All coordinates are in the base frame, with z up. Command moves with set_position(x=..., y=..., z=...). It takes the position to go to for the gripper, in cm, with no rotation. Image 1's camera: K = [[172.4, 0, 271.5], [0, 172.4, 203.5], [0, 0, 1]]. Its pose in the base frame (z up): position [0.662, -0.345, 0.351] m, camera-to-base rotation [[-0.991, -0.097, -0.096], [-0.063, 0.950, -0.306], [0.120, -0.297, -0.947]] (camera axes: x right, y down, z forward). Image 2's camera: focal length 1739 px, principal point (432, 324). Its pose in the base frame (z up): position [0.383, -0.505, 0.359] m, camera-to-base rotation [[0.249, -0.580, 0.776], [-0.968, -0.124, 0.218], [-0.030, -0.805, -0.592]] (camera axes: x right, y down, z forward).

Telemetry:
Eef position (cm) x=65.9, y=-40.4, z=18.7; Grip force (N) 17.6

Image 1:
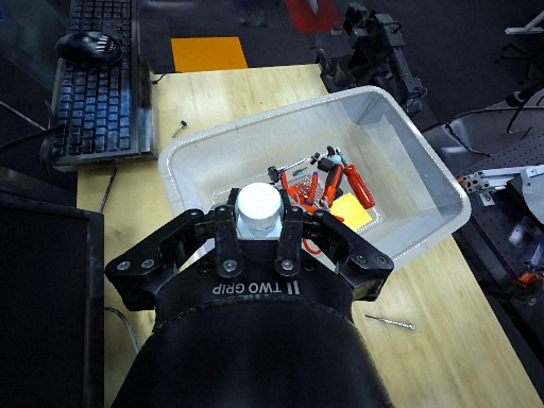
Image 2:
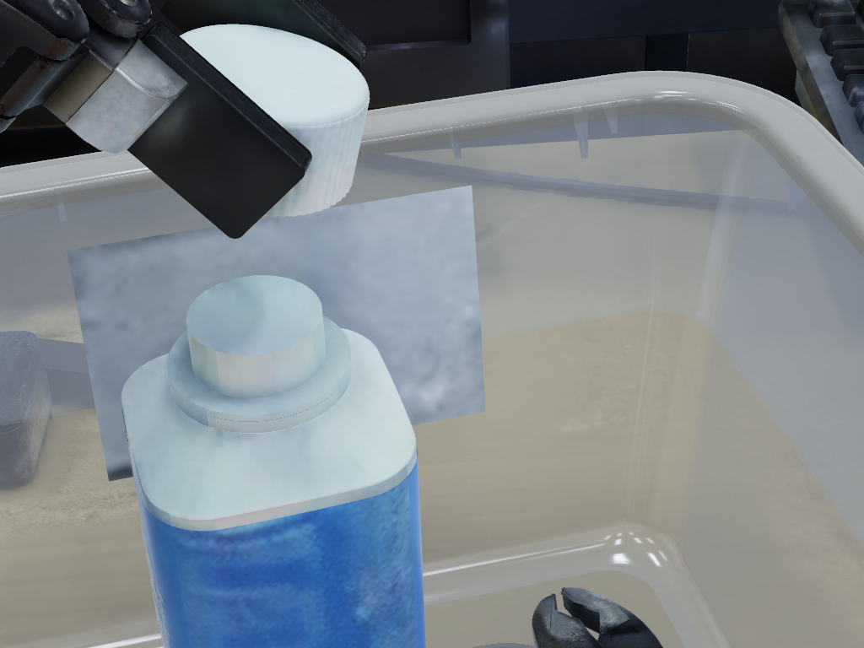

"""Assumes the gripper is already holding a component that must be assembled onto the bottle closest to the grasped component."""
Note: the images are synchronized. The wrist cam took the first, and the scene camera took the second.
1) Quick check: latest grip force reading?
17.6 N

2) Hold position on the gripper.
set_position(x=65.9, y=-40.4, z=18.7)
